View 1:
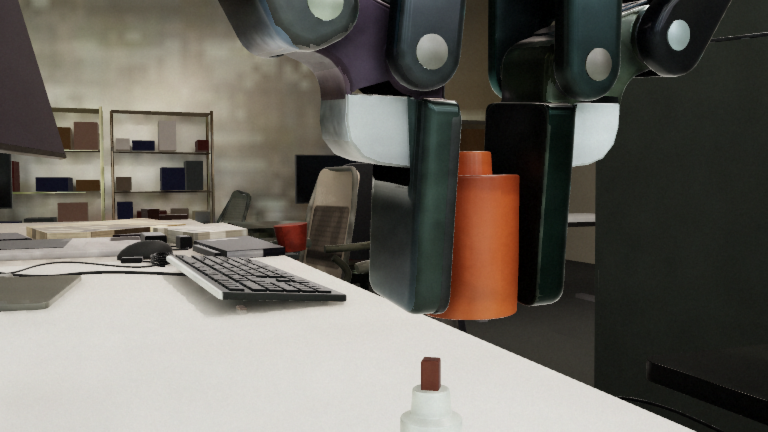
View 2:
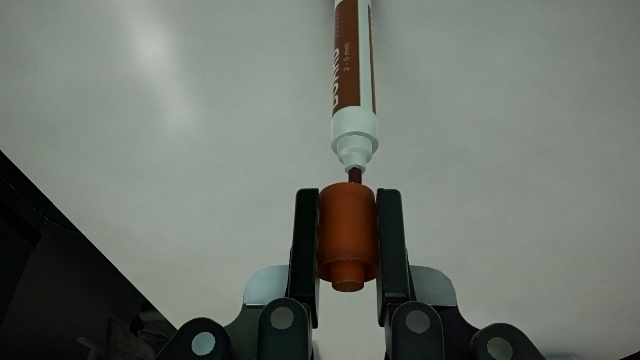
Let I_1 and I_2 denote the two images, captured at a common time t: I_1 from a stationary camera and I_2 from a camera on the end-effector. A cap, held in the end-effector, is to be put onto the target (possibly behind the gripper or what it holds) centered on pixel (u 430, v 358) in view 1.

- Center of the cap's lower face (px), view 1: (468, 311)
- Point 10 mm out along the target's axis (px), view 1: (430, 309)
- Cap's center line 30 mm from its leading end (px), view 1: (466, 153)
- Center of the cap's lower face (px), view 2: (346, 196)
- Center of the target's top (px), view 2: (355, 184)
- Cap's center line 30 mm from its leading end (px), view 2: (347, 286)
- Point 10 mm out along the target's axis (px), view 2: (355, 208)
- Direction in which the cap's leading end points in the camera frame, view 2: [0.02, -0.84, 0.55]
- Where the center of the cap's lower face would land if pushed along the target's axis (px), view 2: (346, 168)
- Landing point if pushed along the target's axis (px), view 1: (468, 368)
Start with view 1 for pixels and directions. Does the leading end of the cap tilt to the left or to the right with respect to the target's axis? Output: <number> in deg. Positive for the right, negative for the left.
0.7
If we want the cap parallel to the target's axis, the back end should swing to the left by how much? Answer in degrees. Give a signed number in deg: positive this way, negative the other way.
-0.7
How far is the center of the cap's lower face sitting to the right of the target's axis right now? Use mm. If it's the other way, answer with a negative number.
7
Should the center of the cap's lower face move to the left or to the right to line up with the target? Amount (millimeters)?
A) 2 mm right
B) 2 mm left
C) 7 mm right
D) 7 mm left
D
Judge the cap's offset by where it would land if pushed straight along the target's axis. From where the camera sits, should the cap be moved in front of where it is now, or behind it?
behind
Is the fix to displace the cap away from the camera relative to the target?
Yes
